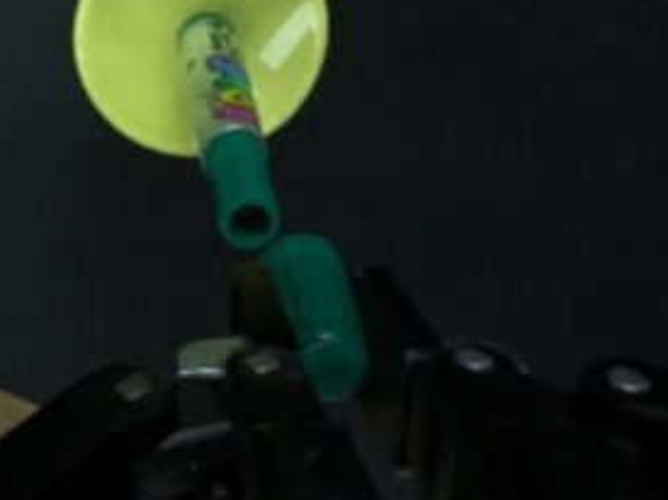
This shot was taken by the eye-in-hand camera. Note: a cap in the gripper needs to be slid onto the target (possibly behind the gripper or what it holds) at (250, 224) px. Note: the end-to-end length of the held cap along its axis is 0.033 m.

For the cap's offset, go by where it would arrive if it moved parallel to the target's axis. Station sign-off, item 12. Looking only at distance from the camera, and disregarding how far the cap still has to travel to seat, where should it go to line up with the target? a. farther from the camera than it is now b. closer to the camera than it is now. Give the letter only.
b
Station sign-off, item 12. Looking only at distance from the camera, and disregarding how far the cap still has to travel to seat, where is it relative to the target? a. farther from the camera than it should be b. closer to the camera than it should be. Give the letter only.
a
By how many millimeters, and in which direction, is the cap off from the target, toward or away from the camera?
3 mm away from the camera
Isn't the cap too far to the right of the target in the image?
Yes
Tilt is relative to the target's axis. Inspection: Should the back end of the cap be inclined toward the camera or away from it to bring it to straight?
The back end should be inclined 4° away from the camera.
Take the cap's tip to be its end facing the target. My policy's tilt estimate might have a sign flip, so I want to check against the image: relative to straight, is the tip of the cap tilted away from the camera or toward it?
The tip is tilted away from the camera.
